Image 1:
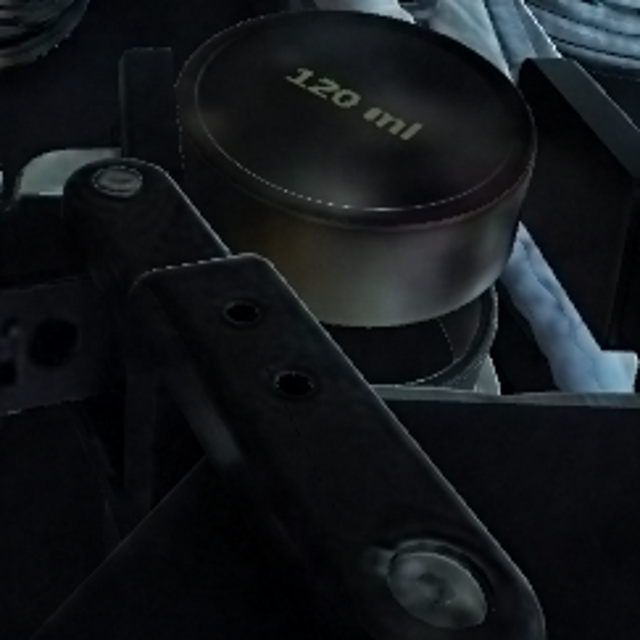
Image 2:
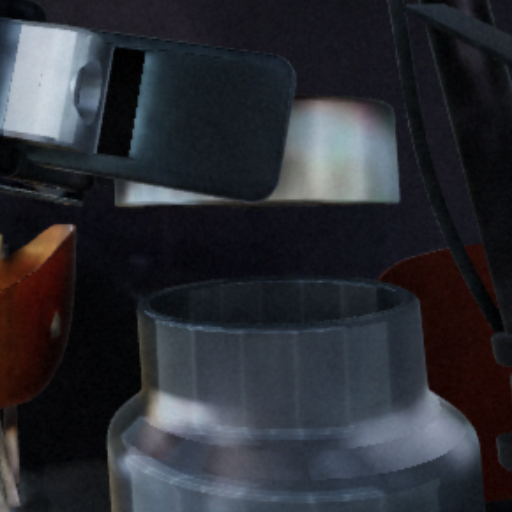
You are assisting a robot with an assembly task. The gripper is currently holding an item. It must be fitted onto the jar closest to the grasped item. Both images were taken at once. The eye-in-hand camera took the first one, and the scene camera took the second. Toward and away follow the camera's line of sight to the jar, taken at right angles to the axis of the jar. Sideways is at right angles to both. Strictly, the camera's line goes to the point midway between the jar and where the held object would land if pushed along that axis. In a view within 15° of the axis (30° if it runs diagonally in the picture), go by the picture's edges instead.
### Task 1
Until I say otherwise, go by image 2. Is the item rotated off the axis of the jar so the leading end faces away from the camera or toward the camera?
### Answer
toward
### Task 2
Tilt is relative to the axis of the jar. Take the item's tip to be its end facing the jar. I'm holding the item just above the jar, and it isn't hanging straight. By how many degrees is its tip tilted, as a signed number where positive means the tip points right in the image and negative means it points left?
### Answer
-3°
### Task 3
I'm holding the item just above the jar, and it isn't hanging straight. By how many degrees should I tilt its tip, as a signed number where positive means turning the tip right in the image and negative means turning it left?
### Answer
3°
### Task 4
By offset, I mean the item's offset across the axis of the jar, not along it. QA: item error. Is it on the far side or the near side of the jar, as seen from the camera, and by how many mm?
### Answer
Far side, 4.3 mm
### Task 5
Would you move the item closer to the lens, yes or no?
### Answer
Yes
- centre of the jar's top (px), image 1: (344, 265)
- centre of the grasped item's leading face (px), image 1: (338, 197)
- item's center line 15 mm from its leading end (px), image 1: (351, 110)
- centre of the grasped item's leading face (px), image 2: (251, 205)
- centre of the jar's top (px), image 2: (271, 294)
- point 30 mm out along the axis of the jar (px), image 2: (255, 120)
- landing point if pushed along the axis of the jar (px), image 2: (259, 291)
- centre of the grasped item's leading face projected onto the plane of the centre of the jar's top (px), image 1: (317, 272)
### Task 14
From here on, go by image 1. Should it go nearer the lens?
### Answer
No
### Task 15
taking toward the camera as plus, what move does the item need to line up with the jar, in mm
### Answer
-3.3 mm
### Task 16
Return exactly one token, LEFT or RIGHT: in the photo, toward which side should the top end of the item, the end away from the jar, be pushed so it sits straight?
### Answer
RIGHT
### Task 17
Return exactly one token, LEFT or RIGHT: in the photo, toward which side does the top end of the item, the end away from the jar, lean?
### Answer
LEFT
